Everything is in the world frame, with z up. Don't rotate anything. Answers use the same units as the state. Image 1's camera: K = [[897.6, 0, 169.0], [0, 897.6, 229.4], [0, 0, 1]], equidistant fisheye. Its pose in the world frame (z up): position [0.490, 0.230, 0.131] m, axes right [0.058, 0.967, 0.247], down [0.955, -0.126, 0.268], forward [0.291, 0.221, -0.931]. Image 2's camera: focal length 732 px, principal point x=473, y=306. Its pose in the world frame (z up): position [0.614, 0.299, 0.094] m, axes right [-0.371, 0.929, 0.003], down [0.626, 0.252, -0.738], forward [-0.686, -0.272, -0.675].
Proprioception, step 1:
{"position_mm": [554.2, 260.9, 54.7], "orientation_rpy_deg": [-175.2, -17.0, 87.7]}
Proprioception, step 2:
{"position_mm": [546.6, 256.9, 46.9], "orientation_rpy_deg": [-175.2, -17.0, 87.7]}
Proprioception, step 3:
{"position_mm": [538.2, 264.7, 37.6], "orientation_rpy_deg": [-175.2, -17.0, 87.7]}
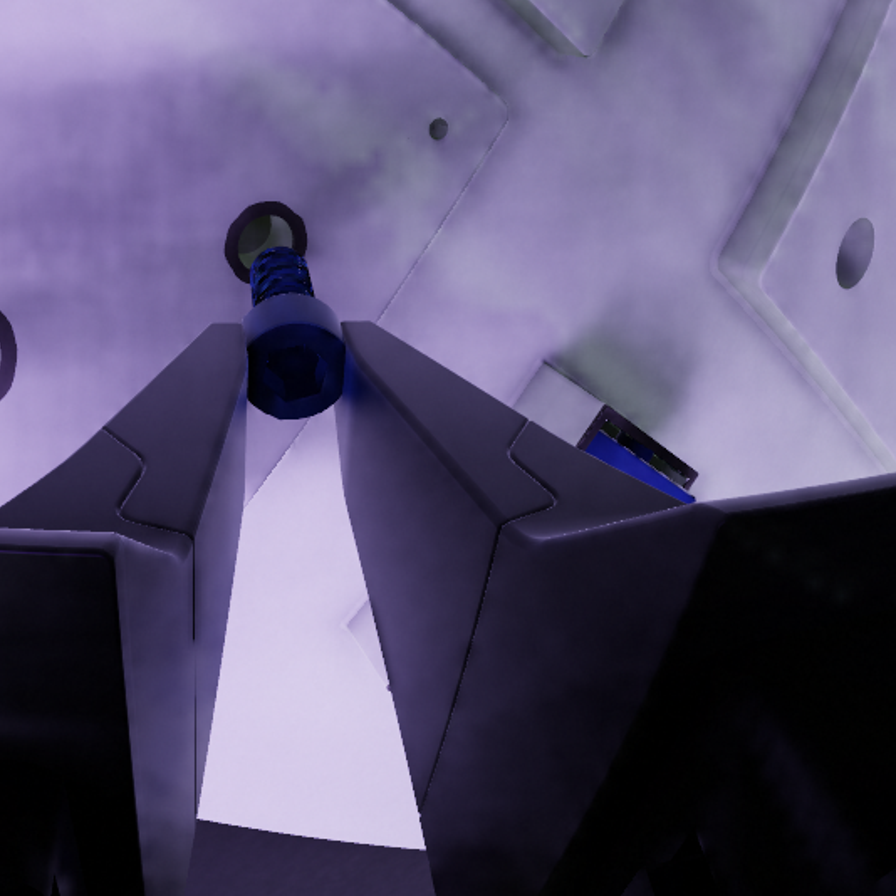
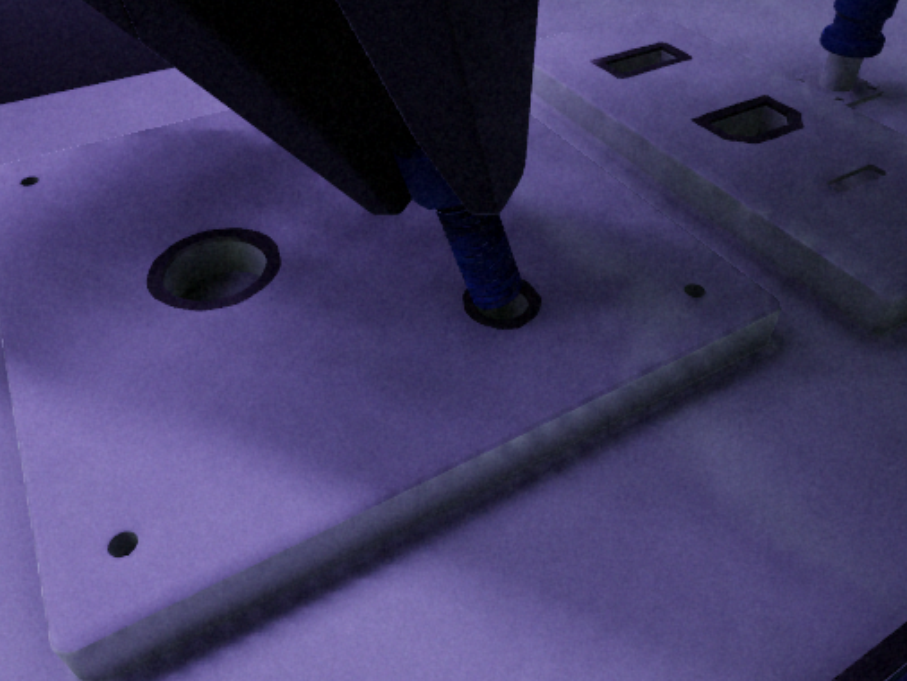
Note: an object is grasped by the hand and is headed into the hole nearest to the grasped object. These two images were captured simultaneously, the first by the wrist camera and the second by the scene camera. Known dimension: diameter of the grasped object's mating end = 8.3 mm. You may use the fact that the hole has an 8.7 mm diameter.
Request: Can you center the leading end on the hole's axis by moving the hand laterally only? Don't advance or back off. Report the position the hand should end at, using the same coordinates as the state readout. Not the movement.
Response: [535.5, 264.6, 37.6]
